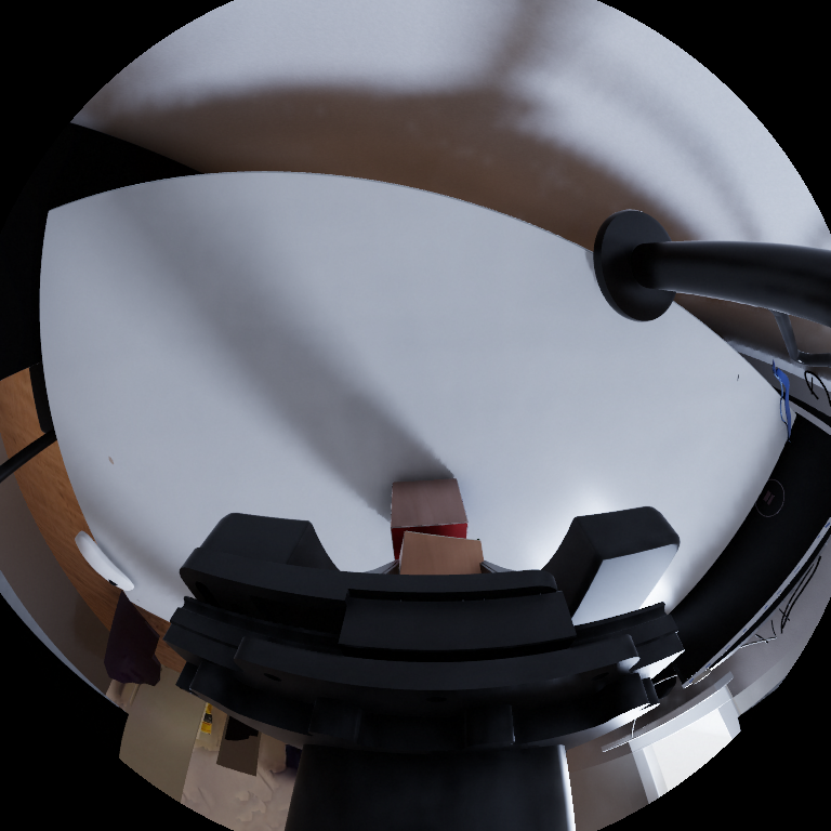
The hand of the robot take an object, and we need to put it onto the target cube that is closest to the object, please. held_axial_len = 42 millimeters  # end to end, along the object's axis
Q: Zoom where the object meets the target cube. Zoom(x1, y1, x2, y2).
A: zoom(350, 470, 500, 620)
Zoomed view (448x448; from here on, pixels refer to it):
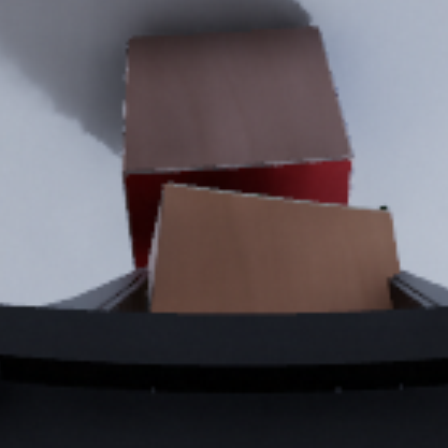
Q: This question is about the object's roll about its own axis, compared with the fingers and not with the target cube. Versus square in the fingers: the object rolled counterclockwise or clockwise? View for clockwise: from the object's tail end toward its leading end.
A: Clockwise
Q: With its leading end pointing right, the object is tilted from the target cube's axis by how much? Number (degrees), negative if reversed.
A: 5.0
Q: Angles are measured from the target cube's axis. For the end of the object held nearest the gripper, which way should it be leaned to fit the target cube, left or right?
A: right
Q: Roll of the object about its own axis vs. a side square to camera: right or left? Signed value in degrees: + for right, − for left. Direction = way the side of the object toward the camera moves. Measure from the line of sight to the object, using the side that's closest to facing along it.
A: 11.4
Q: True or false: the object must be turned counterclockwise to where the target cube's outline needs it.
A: True
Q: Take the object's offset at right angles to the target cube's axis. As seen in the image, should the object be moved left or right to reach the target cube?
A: Left
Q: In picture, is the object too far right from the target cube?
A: Yes
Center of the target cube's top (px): x=240, y=243
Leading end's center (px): x=257, y=266
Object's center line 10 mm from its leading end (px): x=257, y=308
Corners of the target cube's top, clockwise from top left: x=119, y=171, x=355, y=155, x=342, y=300, x=139, y=315
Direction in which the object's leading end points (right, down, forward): [0.05, -0.39, 0.92]
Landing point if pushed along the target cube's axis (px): x=254, y=241
